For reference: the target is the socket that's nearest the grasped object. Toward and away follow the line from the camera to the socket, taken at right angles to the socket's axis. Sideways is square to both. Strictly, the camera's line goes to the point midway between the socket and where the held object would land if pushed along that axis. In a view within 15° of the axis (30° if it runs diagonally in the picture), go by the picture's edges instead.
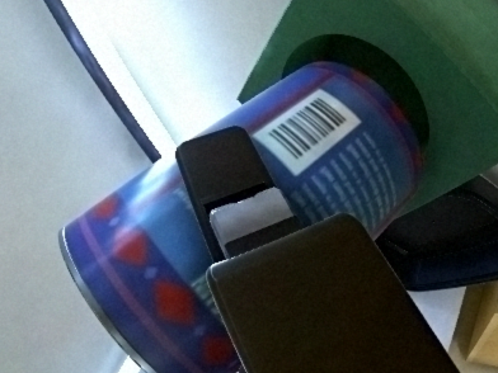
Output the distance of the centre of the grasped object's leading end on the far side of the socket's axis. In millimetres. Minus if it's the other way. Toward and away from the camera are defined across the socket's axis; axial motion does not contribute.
-0.2
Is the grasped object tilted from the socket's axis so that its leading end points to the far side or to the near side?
Near side
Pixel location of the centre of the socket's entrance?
(347, 116)
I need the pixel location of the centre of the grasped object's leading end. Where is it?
(350, 138)
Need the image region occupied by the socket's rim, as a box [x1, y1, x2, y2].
[280, 33, 429, 186]
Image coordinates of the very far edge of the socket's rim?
(309, 154)
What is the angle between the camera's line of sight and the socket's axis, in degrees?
43°
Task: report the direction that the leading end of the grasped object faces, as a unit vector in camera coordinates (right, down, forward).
[0.71, -0.53, 0.46]
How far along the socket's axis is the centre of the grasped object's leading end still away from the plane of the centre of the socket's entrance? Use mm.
8.0 mm
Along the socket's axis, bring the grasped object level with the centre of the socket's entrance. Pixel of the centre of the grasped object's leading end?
(359, 129)
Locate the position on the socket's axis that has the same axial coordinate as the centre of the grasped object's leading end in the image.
(338, 125)
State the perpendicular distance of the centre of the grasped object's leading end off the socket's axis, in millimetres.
7.7 mm
